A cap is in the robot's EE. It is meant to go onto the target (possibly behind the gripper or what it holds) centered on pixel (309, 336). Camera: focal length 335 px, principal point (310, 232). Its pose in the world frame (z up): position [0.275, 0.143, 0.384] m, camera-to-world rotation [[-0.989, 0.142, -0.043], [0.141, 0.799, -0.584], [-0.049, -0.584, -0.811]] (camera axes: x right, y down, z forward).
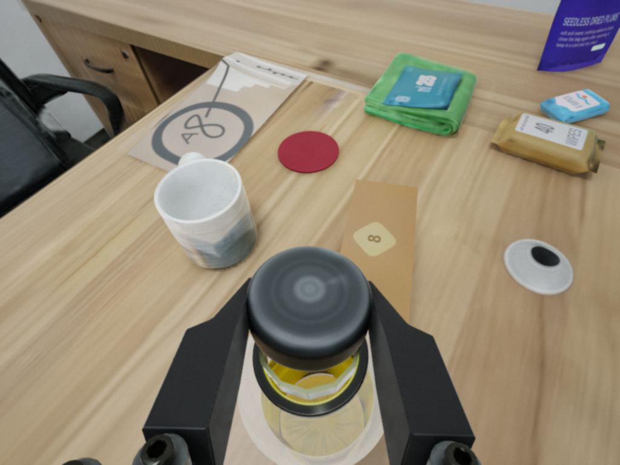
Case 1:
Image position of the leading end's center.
(308, 311)
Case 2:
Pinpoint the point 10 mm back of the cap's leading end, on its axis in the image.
(309, 294)
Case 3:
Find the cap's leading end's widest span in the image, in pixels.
121 px
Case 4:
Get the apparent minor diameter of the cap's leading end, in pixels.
108 px
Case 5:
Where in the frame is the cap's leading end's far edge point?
(301, 263)
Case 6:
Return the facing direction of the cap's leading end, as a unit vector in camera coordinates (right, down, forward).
[-0.02, 0.69, 0.72]
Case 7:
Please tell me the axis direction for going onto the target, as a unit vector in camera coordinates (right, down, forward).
[0.05, 0.58, 0.81]
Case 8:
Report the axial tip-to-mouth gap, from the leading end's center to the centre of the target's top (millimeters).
3.2 mm
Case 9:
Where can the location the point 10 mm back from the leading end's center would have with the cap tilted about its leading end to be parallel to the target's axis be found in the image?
(307, 298)
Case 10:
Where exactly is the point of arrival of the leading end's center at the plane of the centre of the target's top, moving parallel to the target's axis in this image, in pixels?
(309, 314)
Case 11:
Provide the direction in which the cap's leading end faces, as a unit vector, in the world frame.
[0.09, 0.12, -0.99]
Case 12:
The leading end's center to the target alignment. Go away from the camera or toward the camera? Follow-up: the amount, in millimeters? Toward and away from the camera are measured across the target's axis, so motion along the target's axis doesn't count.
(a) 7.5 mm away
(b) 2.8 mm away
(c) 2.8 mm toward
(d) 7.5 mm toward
d
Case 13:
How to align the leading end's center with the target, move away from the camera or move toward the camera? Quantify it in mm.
toward, 7.5 mm
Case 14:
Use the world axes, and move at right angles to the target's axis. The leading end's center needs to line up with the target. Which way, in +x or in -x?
+x
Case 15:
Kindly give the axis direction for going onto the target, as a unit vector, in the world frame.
[0.00, 0.00, -1.00]
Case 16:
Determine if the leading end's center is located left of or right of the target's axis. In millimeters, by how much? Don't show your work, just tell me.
right, 1.0 mm
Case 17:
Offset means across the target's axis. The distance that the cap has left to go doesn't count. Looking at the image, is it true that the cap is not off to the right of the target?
No
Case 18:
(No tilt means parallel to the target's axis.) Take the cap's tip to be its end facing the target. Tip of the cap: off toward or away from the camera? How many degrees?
Toward, 7°
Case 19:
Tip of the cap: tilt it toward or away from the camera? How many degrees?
Away, 7°
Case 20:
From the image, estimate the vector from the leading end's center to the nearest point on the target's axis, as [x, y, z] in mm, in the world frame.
[1.1, 7.5, 0.0]
